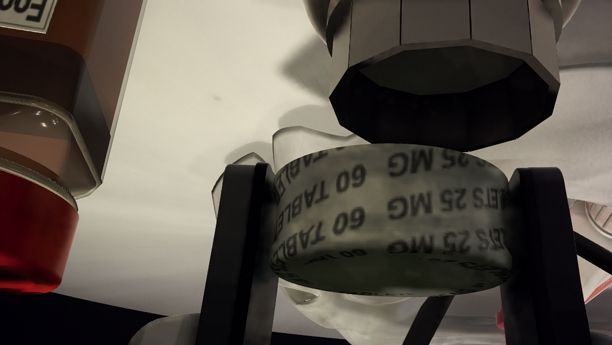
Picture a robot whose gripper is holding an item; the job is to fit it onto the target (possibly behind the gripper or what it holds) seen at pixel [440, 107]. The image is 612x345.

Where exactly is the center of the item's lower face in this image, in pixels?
(387, 190)
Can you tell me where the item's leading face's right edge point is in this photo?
(507, 190)
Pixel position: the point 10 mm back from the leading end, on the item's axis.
(387, 247)
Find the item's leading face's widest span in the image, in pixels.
235
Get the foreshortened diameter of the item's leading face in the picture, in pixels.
80
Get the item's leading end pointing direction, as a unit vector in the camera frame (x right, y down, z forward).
[0.06, -0.93, 0.36]
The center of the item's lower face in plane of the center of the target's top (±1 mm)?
no
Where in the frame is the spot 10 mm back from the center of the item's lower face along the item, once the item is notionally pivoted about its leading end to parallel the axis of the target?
(386, 246)
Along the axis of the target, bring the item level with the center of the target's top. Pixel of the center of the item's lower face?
(388, 150)
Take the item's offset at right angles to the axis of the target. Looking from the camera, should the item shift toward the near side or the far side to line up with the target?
Near side
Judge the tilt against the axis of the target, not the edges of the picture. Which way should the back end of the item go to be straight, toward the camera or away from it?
Toward the camera, by 2.8°.
